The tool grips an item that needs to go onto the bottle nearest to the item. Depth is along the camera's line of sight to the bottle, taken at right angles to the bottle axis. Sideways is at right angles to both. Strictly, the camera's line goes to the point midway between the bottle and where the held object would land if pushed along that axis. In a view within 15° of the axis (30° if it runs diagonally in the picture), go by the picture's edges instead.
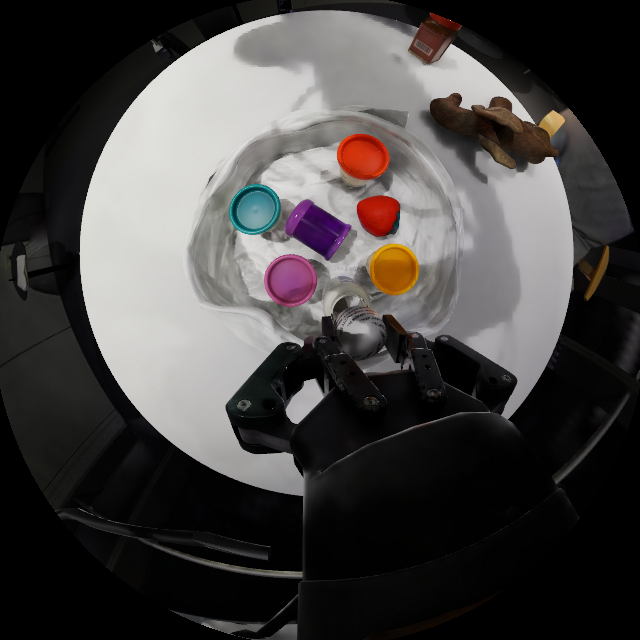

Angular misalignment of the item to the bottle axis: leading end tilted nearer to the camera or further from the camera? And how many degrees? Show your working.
If it were straight, the item would be seen about 21° from end-on
It's seen about 31° from end-on
Its tail end leans 31 - 21 = 10° further from the camera, so its leading end points nearer to the camera
So: 10° nearer
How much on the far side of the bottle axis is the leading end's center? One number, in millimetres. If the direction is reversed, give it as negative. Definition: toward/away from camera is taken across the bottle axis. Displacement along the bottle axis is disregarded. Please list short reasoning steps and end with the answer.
Leading end at (356, 327), bottle at (350, 313)
Gap along the axis ≈ 19.3 mm
Pushed straight on, it lands at (353, 319)
Its miss has a component of 7.4 px further from the camera
Scale that way ≈ 1.11 px/mm
Offset = 7.4 / 1.11 = 6.7 mm
So: 6.7
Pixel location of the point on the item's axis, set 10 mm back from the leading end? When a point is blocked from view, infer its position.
(359, 333)
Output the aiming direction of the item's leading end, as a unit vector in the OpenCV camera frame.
[-0.03, -0.45, 0.89]
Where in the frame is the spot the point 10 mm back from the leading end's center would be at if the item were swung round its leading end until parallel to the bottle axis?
(358, 331)
